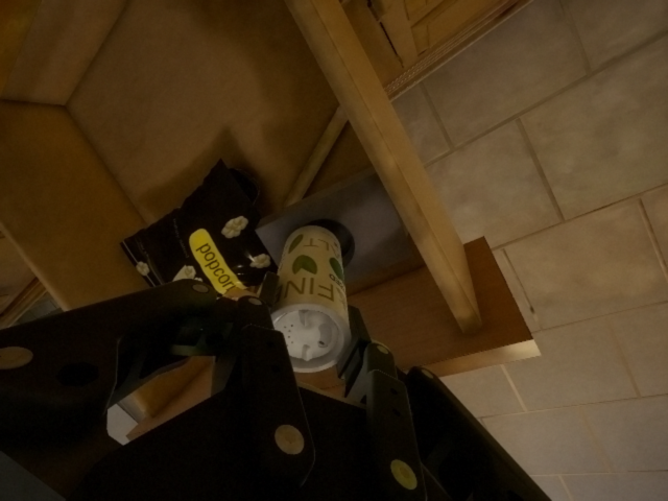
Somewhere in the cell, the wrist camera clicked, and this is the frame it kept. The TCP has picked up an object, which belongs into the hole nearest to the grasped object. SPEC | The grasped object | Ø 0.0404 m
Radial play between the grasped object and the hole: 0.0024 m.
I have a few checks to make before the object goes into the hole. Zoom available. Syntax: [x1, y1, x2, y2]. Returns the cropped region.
[200, 200, 390, 390]
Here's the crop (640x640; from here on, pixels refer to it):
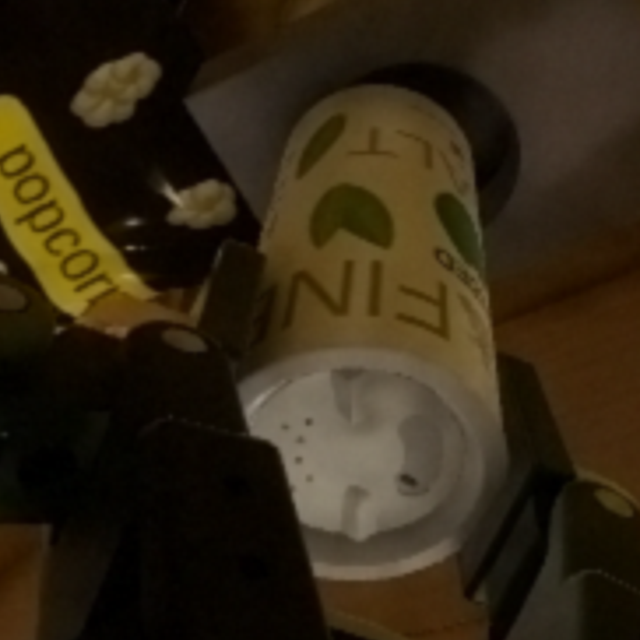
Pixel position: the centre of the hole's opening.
(416, 161)
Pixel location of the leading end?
(378, 168)
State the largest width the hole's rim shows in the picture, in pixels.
208 px
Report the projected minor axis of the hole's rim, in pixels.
189 px
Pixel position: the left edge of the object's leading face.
(286, 167)
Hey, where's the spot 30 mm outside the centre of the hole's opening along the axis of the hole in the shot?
(419, 228)
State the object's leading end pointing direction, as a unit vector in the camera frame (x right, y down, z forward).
[-0.03, -0.44, 0.90]
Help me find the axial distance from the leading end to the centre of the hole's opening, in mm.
1.0 mm
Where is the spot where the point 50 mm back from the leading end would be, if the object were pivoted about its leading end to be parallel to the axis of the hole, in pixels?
(373, 294)
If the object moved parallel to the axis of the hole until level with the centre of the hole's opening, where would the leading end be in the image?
(379, 166)
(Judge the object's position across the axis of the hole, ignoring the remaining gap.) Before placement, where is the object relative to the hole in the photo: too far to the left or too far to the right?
It's too far to the left.
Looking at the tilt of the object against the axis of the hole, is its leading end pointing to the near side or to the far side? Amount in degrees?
Near side, 1 degree
